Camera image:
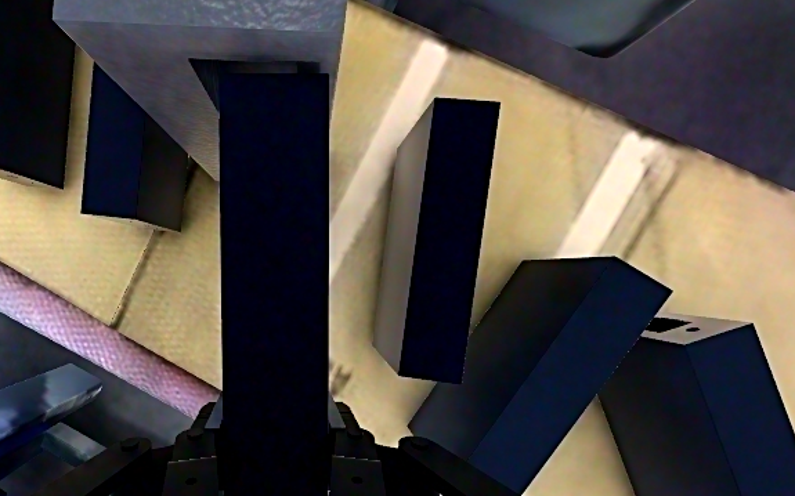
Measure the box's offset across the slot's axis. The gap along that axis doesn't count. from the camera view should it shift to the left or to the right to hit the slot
to the left
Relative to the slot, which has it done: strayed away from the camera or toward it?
toward
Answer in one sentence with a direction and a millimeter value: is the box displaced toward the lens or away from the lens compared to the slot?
It is displaced 6 mm toward the lens.
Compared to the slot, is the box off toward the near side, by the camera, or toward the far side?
Toward the near side, 6 mm.
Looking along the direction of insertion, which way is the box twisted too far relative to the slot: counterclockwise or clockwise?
clockwise
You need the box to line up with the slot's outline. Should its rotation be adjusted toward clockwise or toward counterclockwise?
It should be adjusted toward counterclockwise.
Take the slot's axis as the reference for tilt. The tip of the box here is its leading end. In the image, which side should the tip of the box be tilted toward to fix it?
Right
